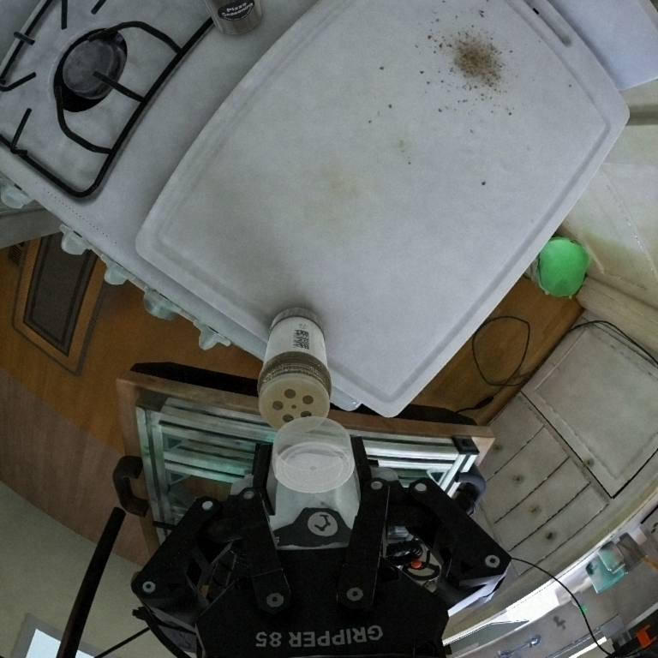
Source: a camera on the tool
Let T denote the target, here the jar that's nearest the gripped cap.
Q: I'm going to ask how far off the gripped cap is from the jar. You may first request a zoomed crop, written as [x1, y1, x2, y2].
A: [220, 360, 400, 540]
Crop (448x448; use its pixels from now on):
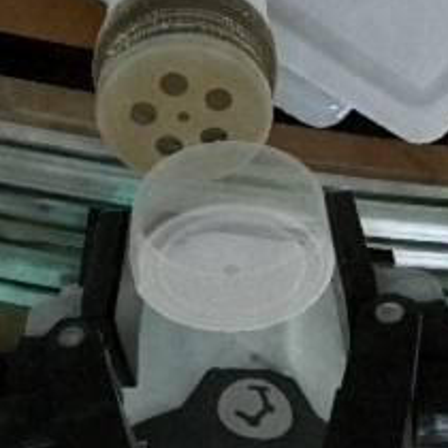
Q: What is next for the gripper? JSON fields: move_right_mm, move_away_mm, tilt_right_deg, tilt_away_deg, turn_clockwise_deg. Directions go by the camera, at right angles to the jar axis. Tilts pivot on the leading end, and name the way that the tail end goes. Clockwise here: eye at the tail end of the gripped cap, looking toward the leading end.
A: {"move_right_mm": -9.6, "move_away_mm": -21.7, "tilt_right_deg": 1, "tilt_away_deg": -3, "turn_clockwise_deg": 0}
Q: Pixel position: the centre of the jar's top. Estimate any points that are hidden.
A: (183, 117)
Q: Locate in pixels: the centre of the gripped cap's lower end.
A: (229, 213)
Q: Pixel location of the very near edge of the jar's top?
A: (181, 40)
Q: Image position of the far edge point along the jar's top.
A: (186, 186)
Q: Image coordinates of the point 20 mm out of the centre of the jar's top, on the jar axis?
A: (182, 175)
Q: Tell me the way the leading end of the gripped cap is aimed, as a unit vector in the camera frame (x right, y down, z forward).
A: [-0.07, -0.42, 0.90]
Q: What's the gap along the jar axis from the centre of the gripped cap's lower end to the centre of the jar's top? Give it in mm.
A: 8.0 mm
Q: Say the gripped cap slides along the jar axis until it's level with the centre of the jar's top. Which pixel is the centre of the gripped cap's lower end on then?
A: (228, 191)
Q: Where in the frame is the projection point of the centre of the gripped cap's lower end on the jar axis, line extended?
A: (183, 139)
